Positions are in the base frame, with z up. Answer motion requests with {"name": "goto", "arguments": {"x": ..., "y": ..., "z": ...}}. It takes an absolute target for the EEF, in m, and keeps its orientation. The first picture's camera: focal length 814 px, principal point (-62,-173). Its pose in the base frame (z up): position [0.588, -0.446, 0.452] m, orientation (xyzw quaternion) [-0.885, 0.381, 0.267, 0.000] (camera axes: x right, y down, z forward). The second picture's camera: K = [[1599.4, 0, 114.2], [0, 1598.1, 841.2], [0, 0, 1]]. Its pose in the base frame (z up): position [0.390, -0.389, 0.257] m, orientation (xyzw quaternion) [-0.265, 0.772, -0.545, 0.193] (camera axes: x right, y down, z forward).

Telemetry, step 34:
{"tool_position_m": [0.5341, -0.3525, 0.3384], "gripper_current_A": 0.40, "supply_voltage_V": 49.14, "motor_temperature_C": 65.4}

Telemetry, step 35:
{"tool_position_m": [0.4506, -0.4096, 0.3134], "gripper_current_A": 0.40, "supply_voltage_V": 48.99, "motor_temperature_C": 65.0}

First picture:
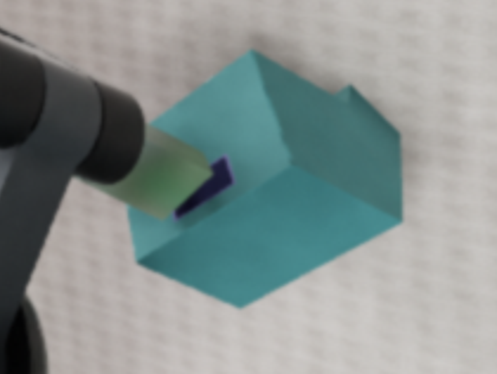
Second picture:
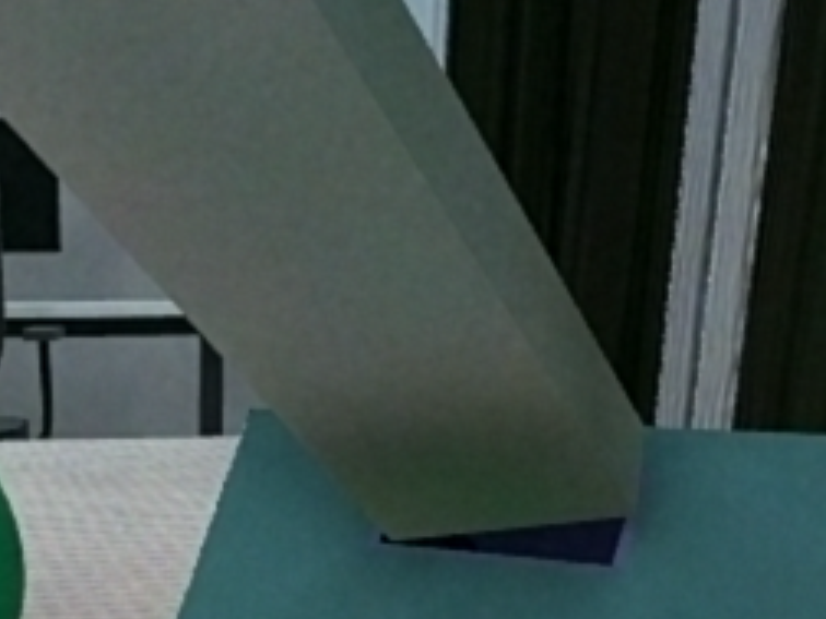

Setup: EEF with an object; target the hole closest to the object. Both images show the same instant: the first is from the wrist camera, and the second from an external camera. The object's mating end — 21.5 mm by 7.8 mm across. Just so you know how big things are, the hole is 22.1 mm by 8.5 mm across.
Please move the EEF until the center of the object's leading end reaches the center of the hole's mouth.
{"name": "goto", "arguments": {"x": 0.4530, "y": -0.4133, "z": 0.3109}}
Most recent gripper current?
0.40 A
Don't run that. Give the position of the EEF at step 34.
[0.5341, -0.3525, 0.3384]
